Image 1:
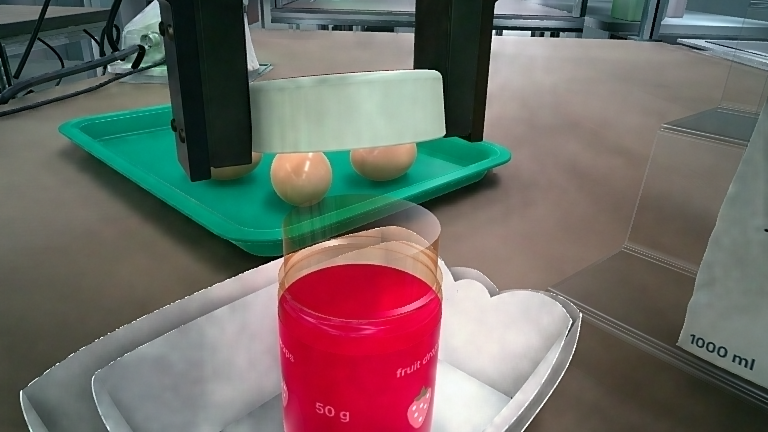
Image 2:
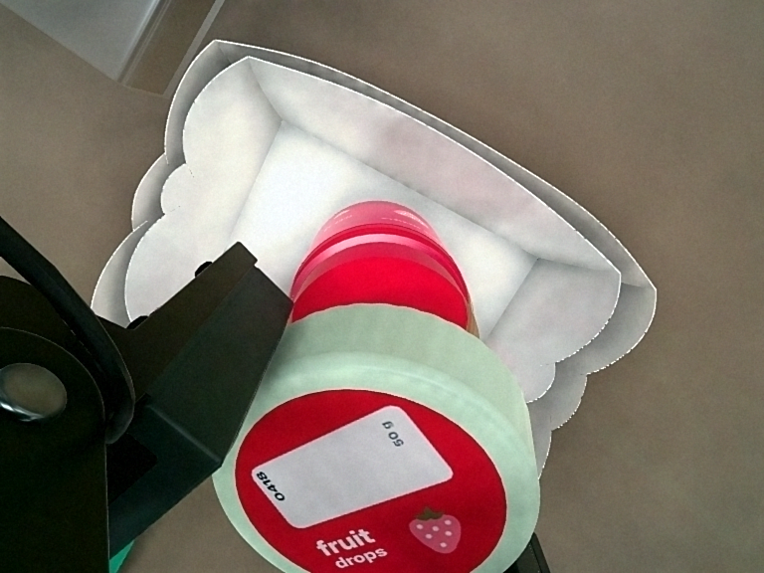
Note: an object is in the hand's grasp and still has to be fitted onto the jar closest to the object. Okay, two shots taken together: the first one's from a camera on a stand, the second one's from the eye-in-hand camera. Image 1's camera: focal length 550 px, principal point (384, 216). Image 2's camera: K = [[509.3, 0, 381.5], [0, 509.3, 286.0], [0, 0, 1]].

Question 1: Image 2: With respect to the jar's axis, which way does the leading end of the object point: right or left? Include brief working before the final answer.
Leading end at (382, 428)
10 mm back along its center line: (374, 467)
If it were straight, that would be at (384, 460)
The difference has a component of 10.5 px left
At about 5.7 px/mm, that's 10.5 / 5.7 = 1.8 mm
Its tail end leans asin(1.8 / 10) = 10° that way, so its leading end points right
So: right

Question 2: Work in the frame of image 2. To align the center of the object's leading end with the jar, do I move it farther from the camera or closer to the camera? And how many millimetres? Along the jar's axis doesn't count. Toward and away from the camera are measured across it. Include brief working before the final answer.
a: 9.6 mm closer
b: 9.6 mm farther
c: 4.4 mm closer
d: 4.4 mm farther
Image 2: leading end at (382, 428), jar at (381, 354)
Image 1: leading end at (348, 141), jar at (361, 222)
Let g be the gap along the axis, d the offset away from image 2's camera, and s the offset to the right in image 2
s ≈ -0.6 mm
In image 2 it looks 14.3 mm out along the axis: 0.42 g + 0.91 d + 0.01 s = 14.3
In image 1 it looks 23.0 mm out along the axis: 0.91 g + 0.09 d - 0.41 s = 23.0
Solving: g = 24.6 mm, d = 4.4 mm
So: c

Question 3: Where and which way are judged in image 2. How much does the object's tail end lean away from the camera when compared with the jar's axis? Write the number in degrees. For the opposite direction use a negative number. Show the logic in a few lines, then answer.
Leading end at (382, 428)
10 mm back along its center line: (374, 467)
If it were straight, that would be at (384, 460)
The difference has a component of 6.6 px farther from the camera
At about 4.86 px/mm, that's 6.6 / 4.86 = 1.4 mm
Its tail end leans asin(1.4 / 10) = 8° that way, so its leading end points closer to the camera
So: +8

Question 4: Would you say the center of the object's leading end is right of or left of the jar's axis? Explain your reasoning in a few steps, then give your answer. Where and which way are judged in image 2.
Leading end at (382, 428), jar at (381, 354)
Gap along the axis ≈ 24.6 mm
Pushed straight on, it lands at (379, 370)
Its miss has a component of 2.6 px left
Scale that way ≈ 4.19 px/mm
Offset = 2.6 / 4.19 = 0.6 mm
So: left
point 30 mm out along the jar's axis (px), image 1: (363, 124)
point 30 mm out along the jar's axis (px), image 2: (385, 424)
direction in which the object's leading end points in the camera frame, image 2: [0.15, -0.43, 0.89]
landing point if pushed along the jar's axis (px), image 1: (348, 220)

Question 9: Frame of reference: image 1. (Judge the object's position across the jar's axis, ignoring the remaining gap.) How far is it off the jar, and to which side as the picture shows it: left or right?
4.1 mm to the left
